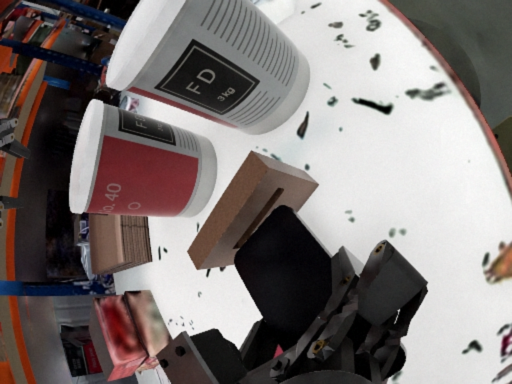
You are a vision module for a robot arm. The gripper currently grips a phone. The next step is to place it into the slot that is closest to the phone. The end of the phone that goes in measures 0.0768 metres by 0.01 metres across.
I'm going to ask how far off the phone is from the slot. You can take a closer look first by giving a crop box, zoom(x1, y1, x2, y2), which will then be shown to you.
zoom(130, 90, 350, 310)
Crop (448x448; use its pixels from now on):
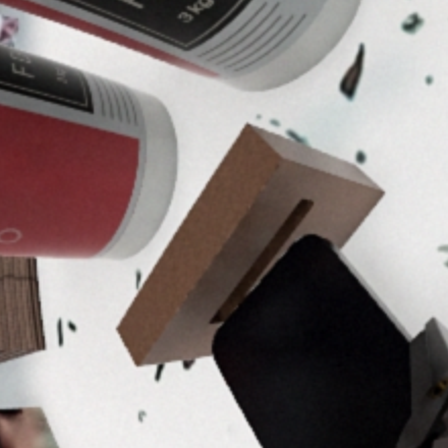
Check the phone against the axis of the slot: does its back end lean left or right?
left
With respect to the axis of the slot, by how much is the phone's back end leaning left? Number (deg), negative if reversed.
4
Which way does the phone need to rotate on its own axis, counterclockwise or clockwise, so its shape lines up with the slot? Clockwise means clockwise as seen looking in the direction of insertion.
counterclockwise
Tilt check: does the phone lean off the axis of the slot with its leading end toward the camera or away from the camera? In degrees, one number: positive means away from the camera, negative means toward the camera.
7
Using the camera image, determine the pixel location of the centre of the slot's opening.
x=259, y=266
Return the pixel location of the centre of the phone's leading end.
x=260, y=287
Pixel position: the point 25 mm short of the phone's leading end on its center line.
x=287, y=329
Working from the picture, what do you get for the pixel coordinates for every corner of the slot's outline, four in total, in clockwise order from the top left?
x=301, y=198, x=316, y=201, x=223, y=322, x=207, y=324
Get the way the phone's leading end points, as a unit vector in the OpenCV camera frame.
[-0.45, -0.61, 0.65]
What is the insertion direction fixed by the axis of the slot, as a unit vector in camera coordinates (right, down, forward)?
[-0.55, -0.63, 0.55]
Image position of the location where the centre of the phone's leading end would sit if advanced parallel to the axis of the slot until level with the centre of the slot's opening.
x=249, y=273
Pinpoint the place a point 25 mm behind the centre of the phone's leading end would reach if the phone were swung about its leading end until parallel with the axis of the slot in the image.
x=292, y=329
